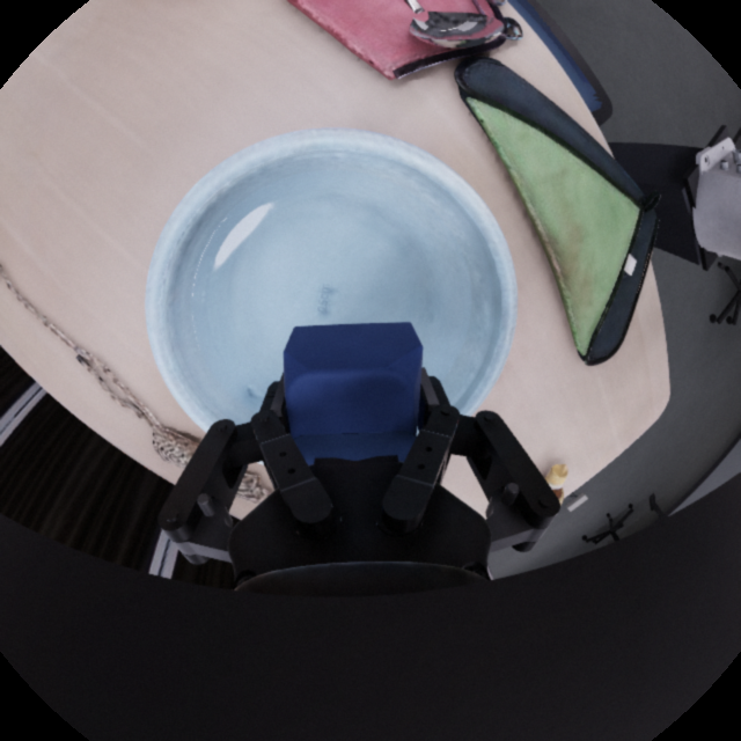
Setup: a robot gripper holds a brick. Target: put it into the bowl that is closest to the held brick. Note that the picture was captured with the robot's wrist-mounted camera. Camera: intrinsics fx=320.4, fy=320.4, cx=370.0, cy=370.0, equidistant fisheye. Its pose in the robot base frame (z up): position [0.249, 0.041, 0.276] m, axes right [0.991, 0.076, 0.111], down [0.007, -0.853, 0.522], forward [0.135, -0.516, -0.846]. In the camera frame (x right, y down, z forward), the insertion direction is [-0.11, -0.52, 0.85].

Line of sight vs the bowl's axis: 25 degrees

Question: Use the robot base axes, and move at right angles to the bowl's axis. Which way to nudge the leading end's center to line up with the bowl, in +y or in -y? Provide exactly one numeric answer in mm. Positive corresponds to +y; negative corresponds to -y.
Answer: 9.9

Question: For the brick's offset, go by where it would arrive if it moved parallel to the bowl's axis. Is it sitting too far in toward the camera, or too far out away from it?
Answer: Too far out away from it

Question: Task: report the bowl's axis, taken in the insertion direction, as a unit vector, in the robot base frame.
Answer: [0.00, 0.00, -1.00]

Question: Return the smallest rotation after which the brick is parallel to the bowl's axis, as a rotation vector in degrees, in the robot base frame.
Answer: [3, 3, 0]

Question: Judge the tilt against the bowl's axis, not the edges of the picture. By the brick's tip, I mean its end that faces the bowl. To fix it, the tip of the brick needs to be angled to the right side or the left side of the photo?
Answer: It needs to be angled to the left side.

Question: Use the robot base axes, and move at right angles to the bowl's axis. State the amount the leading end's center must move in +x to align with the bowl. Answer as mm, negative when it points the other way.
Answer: -13.4
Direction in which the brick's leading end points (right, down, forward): [-0.06, -0.48, 0.87]
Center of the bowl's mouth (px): (331, 334)
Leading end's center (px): (354, 376)

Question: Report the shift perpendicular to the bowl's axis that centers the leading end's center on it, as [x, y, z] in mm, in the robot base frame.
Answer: [-13.4, 9.9, 0.0]
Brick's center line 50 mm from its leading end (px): (356, 430)
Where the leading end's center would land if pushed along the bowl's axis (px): (350, 347)

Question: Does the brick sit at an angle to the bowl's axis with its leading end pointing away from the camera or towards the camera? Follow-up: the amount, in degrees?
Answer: Away, 3 degrees

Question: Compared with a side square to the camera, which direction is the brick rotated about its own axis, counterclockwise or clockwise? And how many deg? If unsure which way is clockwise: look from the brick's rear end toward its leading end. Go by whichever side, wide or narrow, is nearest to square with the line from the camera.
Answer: Counterclockwise, 1 degree
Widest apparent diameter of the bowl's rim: 321 px
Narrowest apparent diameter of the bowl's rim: 298 px

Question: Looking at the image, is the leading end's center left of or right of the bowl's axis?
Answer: Right

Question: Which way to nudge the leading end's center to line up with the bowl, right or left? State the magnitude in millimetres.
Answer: Left, 12.3 mm
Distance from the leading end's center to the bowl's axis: 16.6 mm
